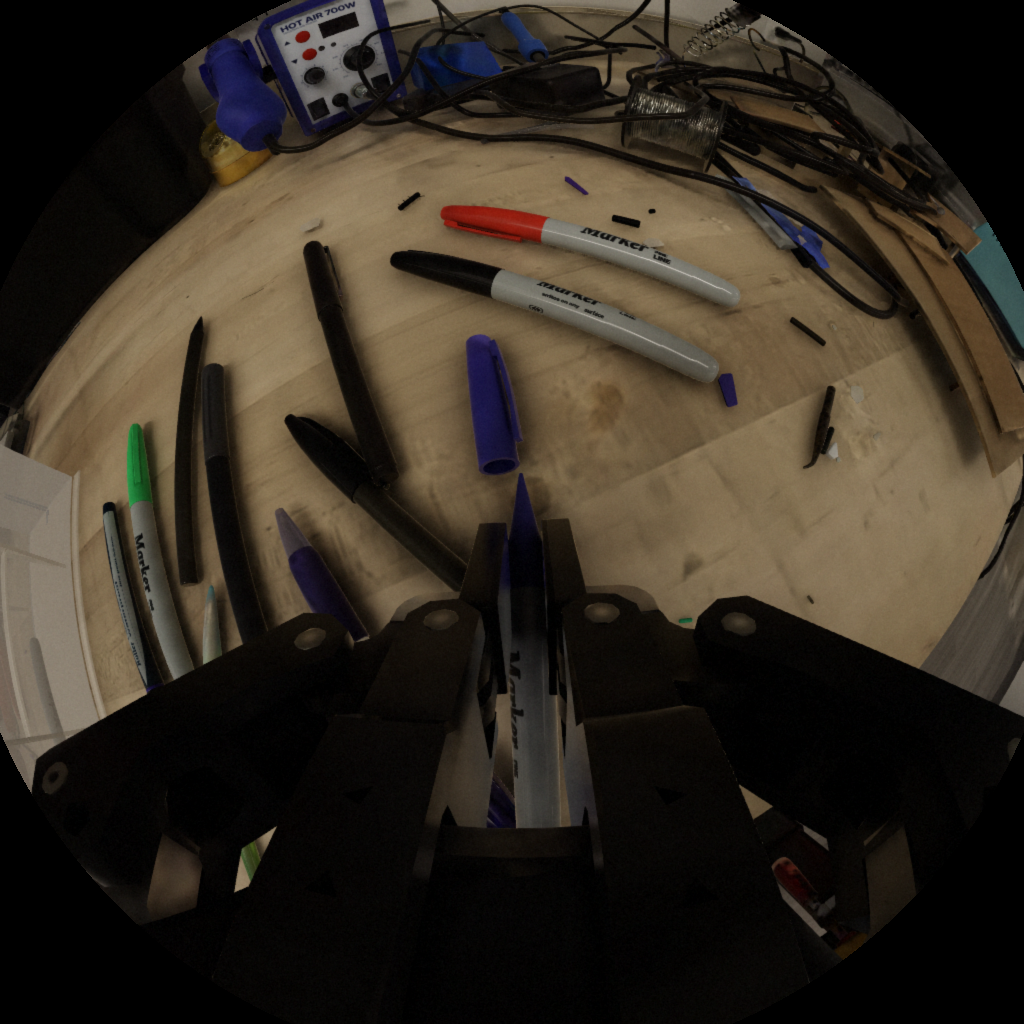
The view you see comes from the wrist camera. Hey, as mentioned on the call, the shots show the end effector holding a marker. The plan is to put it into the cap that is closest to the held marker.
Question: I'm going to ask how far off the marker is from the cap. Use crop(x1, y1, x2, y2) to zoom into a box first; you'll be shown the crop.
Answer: crop(440, 420, 620, 600)
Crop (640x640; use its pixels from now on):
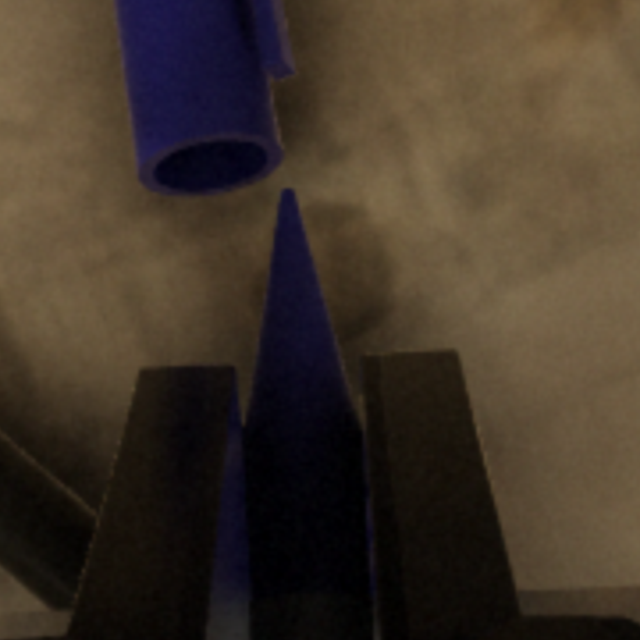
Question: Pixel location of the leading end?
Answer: (287, 190)
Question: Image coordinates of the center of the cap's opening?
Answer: (210, 166)
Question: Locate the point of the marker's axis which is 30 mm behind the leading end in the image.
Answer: (309, 578)
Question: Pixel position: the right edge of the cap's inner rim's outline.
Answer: (268, 155)
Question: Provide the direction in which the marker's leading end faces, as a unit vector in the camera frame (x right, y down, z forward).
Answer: [-0.04, -0.93, 0.37]
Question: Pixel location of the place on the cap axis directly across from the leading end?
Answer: (219, 217)
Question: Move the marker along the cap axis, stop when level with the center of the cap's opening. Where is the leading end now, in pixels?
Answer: (277, 137)
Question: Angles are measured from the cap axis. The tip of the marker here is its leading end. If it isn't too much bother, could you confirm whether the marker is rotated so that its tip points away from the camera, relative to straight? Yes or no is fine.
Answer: Yes
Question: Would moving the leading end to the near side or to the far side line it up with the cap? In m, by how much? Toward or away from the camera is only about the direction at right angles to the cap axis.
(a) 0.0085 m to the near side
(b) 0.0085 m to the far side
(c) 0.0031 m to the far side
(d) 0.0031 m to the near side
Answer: c
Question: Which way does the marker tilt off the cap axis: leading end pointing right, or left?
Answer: right
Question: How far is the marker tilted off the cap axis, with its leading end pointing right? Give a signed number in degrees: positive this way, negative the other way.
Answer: 7
